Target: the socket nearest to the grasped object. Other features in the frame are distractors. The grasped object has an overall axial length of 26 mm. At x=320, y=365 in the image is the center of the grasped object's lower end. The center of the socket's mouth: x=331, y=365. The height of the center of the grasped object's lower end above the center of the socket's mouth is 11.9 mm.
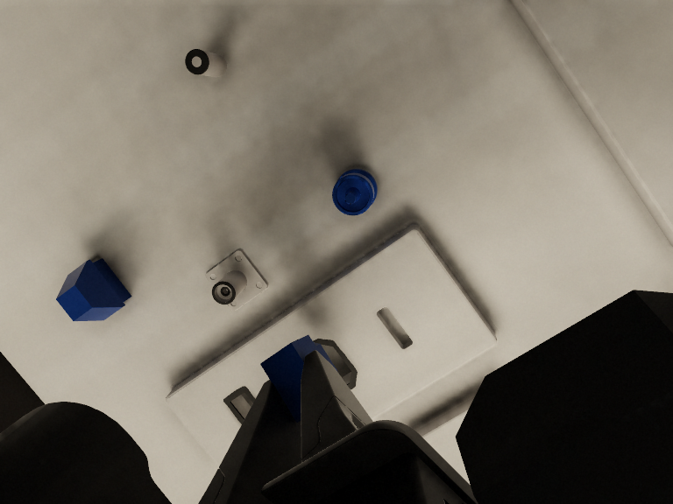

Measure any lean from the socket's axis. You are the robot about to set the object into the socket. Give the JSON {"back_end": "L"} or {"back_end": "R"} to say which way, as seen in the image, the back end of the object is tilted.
{"back_end": "L"}
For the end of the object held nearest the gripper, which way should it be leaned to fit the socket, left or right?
right
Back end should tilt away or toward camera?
away
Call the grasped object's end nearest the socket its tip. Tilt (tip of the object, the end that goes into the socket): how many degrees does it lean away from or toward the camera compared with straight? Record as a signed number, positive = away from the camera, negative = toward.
9°
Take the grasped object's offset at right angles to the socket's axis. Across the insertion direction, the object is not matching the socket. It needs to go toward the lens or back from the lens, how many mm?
Back from the lens, 4.5 mm.
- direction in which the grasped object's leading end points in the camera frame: [0.29, -0.02, 0.96]
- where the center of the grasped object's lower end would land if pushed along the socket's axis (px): x=325, y=351
